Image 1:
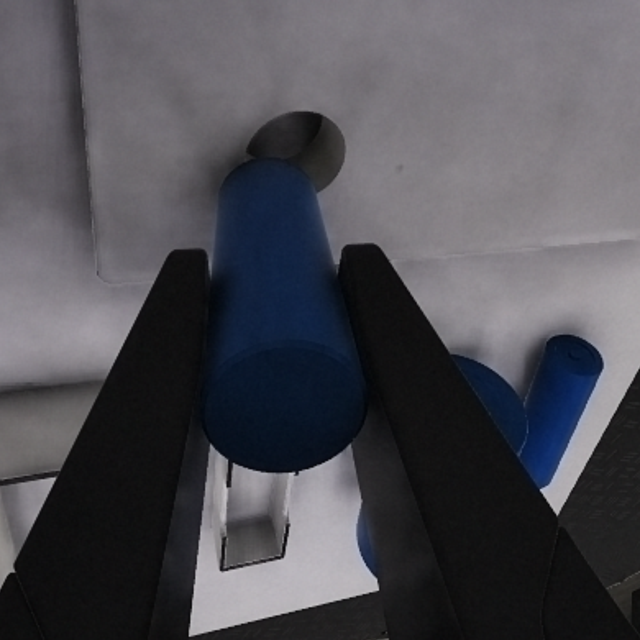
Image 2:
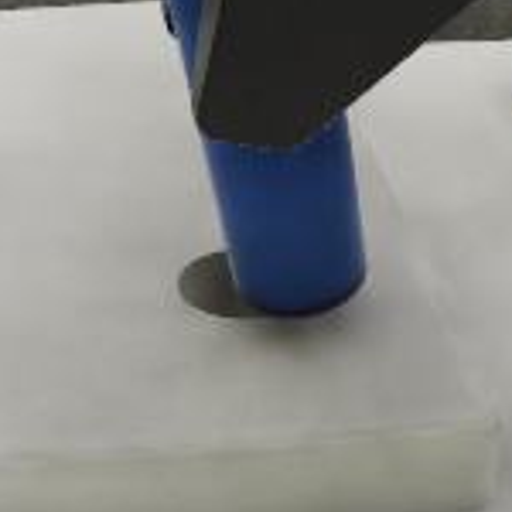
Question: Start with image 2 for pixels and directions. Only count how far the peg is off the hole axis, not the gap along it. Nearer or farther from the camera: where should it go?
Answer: farther

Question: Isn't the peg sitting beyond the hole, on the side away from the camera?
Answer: No

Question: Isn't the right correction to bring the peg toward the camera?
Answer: No

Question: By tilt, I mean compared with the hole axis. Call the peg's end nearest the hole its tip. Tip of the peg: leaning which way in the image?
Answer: Right

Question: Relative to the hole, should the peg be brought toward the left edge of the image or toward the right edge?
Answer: It should be brought toward the left edge.

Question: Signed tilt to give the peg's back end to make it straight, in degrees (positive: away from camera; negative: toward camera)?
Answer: +12.2°

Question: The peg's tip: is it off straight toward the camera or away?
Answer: Away, by 12.2°.
